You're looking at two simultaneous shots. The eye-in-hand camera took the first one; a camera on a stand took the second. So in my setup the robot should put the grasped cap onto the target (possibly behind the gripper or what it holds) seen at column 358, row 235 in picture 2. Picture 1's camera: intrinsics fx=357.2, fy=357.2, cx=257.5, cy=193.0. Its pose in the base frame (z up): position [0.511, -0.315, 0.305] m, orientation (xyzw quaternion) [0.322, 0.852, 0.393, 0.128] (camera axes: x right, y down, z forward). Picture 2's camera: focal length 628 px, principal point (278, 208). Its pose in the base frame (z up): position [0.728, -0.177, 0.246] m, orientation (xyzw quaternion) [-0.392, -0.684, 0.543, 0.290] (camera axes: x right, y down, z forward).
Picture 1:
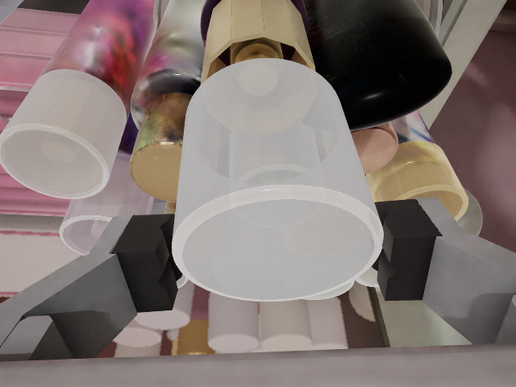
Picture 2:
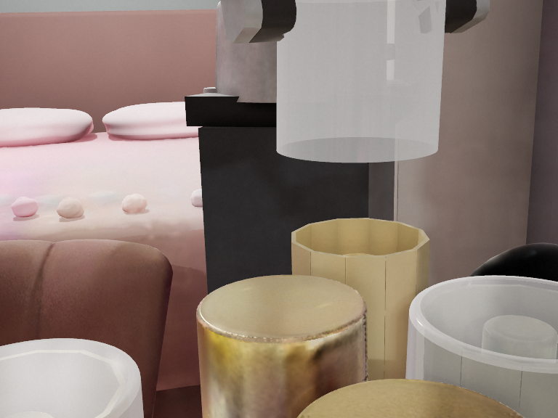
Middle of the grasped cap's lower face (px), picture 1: (264, 130)
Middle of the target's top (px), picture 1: (259, 91)
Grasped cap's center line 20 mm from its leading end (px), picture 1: (268, 177)
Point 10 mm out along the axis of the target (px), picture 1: (260, 107)
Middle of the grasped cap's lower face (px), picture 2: (356, 149)
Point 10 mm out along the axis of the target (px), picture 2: (358, 204)
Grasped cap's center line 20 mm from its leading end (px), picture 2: (357, 82)
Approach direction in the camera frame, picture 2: [0.03, 0.97, 0.24]
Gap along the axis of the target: 26.8 mm
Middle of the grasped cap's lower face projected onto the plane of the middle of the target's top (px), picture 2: (355, 232)
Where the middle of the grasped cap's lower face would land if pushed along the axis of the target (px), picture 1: (260, 83)
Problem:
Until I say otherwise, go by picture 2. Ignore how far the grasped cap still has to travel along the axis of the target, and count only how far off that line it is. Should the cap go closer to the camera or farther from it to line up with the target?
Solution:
Closer
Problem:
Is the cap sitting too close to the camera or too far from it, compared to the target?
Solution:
Too far
